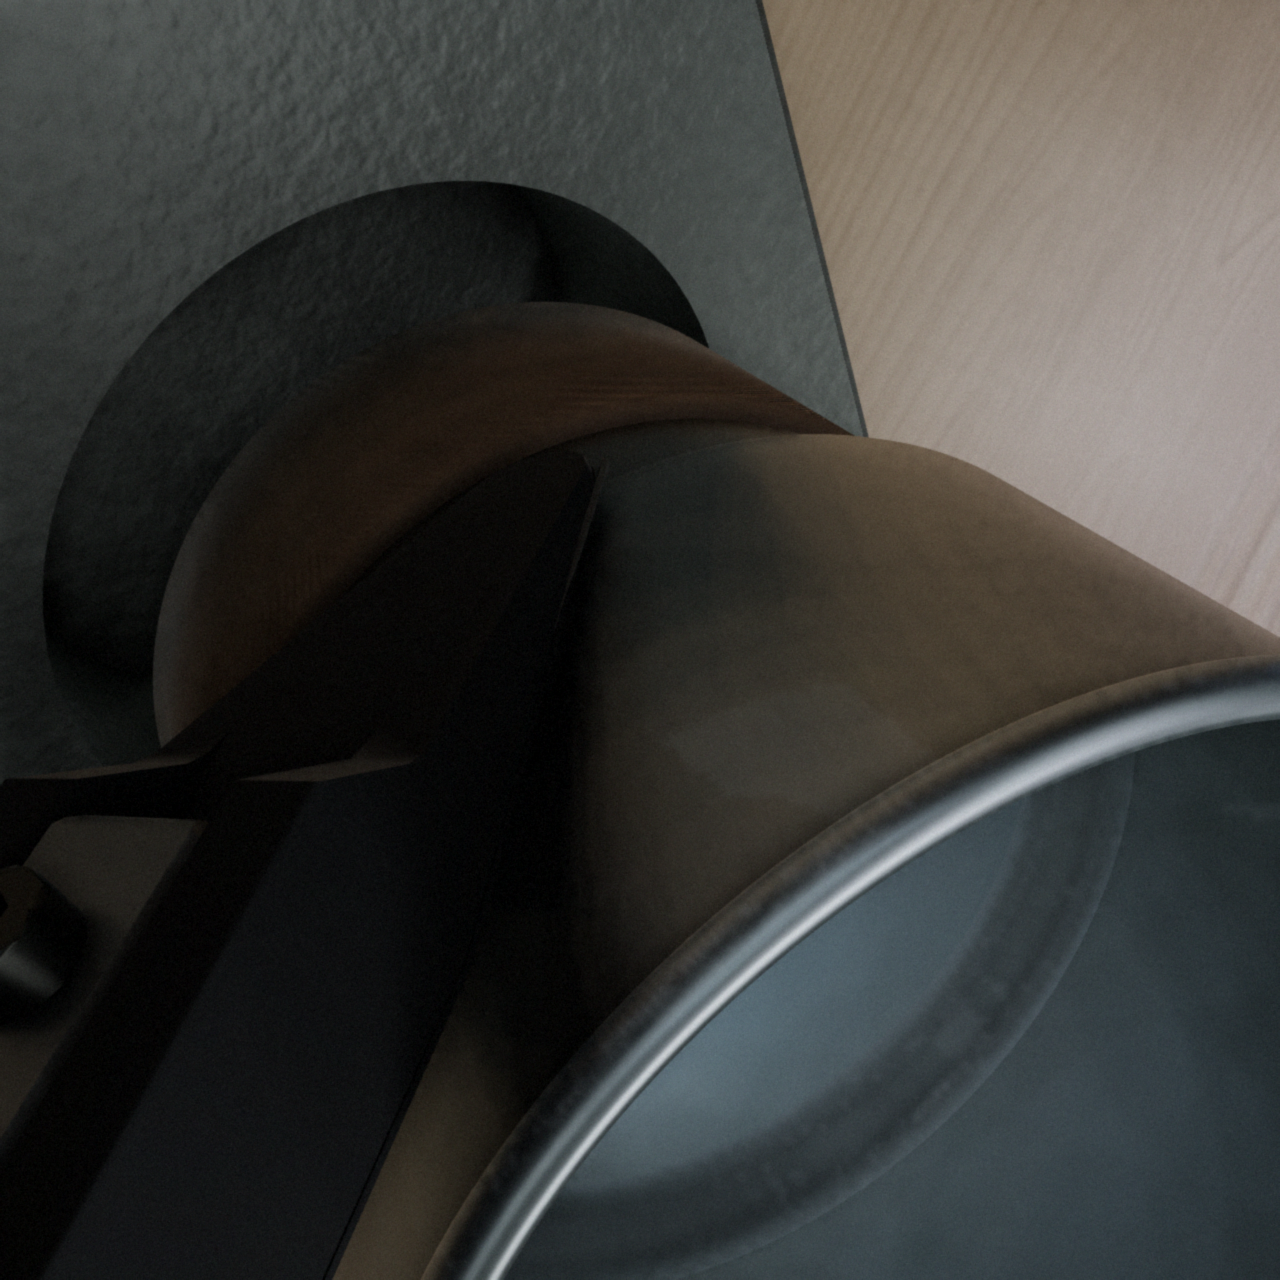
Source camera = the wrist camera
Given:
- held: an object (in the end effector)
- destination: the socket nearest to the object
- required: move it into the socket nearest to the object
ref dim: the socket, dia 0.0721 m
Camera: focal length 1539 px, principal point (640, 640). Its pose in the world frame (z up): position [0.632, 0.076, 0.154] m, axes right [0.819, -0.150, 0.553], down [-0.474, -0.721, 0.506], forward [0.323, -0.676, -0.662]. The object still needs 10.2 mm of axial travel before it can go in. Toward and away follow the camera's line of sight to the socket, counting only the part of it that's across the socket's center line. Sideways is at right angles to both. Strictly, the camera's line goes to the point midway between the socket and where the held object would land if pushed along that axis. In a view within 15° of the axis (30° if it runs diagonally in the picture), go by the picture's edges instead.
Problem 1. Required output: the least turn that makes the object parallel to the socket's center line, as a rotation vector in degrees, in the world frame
[10, 7, 0]

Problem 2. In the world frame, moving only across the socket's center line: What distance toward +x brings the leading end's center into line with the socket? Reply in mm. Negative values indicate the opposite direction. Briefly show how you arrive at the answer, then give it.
Move to the right ≈ 0.4 mm, along [0.93, 0.36, 0.00]
Move away from the viewer ≈ -8.1 mm, along [0.36, -0.93, 0.00]
x: 0.4 × 0.93 + -8.1 × 0.36 = -2.5 mm
So: -2.5

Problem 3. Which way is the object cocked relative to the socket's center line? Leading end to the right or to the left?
right

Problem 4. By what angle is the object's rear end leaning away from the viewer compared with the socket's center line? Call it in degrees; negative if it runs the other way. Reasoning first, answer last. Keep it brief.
If it were straight, the object would be seen about 45° from end-on
It's seen about 34° from end-on
Its rear end leans 45 - 34 = 11° toward the viewer, so its leading end points away from the viewer
So: -11

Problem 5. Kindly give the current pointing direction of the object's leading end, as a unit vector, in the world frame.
[0.12, -0.17, -0.98]

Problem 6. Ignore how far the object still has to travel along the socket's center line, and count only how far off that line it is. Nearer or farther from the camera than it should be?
farther

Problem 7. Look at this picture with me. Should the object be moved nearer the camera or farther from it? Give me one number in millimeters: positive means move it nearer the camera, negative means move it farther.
+8.1 mm
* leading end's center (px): (513, 646)
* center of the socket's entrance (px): (423, 548)
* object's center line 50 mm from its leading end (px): (762, 949)
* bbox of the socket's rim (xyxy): [42, 180, 722, 849]
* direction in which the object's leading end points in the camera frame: [-0.42, -0.43, 0.80]
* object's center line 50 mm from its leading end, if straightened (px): (843, 982)
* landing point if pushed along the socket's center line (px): (463, 595)
